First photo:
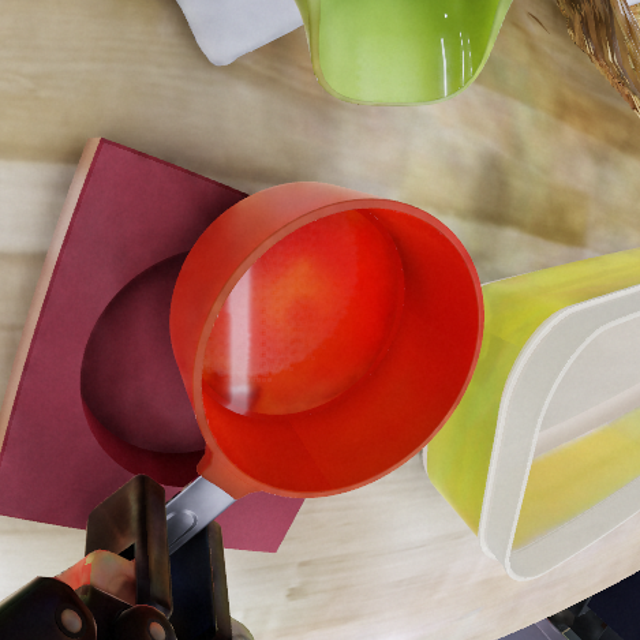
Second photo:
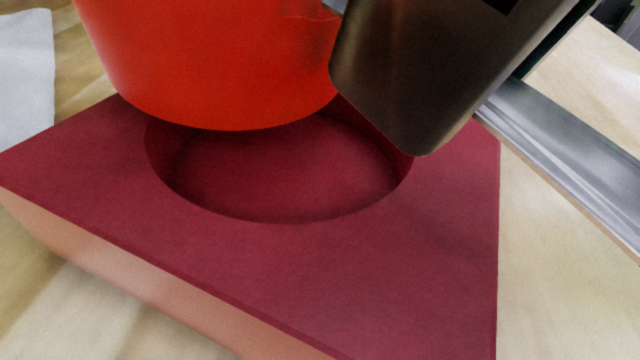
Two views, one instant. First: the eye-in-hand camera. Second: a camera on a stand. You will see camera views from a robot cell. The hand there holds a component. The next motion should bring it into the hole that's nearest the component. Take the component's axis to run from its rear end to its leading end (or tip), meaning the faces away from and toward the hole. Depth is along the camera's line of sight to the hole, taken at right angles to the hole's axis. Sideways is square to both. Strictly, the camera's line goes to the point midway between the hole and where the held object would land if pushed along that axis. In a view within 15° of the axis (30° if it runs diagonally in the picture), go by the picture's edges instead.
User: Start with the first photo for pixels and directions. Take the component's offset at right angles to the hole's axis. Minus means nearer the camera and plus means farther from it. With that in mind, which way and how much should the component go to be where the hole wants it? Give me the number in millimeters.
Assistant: -2.4 mm
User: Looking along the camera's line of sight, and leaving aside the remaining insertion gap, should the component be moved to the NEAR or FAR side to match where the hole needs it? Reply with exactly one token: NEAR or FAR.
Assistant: NEAR
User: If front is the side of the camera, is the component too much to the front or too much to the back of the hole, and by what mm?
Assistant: Too much to the back, 2.4 mm.
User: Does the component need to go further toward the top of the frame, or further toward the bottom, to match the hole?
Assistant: Further toward the bottom
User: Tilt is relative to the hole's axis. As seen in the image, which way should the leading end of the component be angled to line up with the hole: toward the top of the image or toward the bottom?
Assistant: bottom
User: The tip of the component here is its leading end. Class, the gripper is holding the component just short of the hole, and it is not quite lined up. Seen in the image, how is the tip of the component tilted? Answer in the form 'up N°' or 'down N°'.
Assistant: up 4°
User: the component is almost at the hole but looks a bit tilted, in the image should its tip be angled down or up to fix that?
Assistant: its tip should be angled down.
